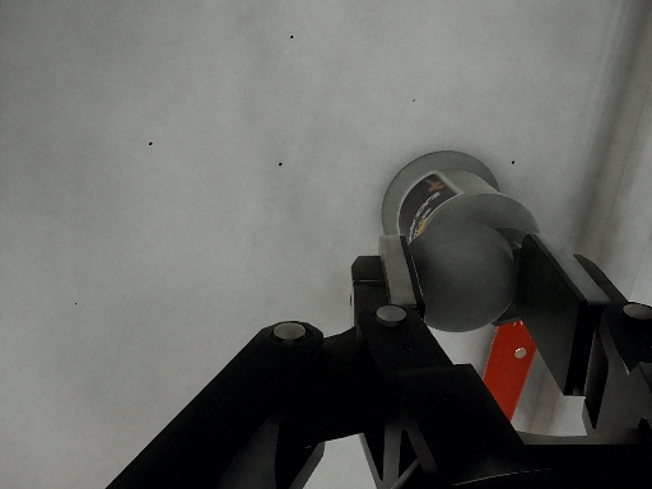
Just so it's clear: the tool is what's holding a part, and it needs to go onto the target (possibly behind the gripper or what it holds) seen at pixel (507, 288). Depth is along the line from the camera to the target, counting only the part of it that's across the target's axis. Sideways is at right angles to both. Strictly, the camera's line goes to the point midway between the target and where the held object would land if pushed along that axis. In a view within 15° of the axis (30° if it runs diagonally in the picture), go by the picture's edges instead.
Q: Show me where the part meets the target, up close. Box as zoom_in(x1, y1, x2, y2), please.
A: zoom_in(230, 60, 620, 450)
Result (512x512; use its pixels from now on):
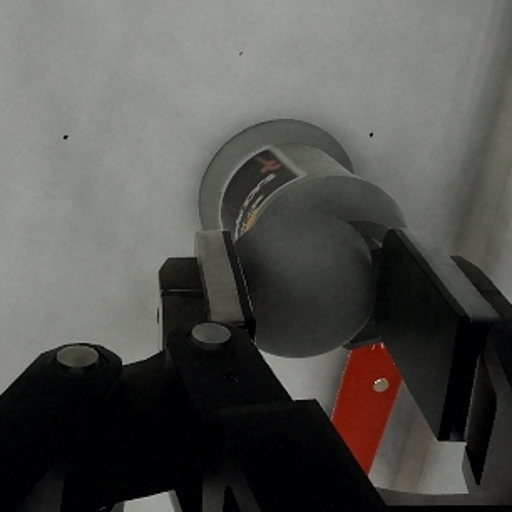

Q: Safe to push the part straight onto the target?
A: Not yet. Tilt the part's back end 11° right and 5° to the near side, pivoting on its leading end. Shift the part 8 mm right and 19 mm to the far side. Then push it straight on.

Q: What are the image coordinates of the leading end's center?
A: (295, 277)

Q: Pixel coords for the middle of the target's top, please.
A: (364, 300)

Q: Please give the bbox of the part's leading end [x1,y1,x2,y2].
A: [219, 211, 372, 337]

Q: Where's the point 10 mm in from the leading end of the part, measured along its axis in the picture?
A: (305, 307)

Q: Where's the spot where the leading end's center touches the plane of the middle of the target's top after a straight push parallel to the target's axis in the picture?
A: (284, 260)
